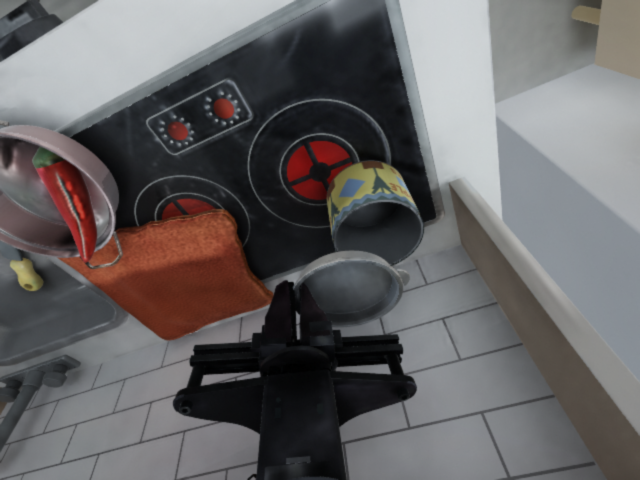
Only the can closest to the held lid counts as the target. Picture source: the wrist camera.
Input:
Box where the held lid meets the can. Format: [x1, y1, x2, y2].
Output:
[220, 110, 530, 420]
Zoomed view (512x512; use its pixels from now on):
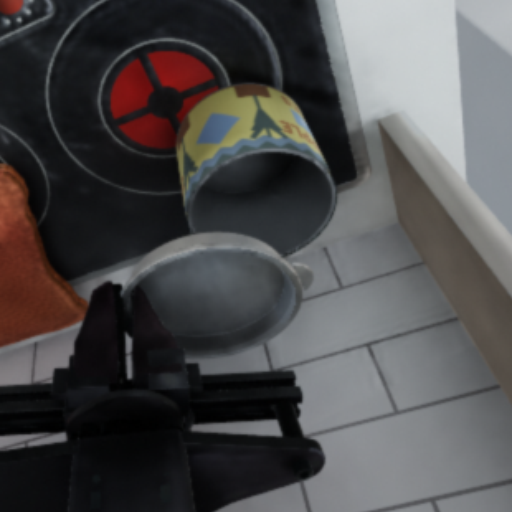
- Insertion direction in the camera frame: [-0.07, -0.65, 0.75]
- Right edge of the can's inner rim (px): (332, 194)
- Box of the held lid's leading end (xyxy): [127, 231, 286, 333]
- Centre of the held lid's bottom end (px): (207, 287)
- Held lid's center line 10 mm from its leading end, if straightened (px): (210, 309)
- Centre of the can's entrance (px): (261, 210)
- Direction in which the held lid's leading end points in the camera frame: [-0.07, -0.69, 0.72]
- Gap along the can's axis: 39.8 mm
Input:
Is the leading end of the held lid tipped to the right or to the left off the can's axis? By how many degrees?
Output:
1 deg right
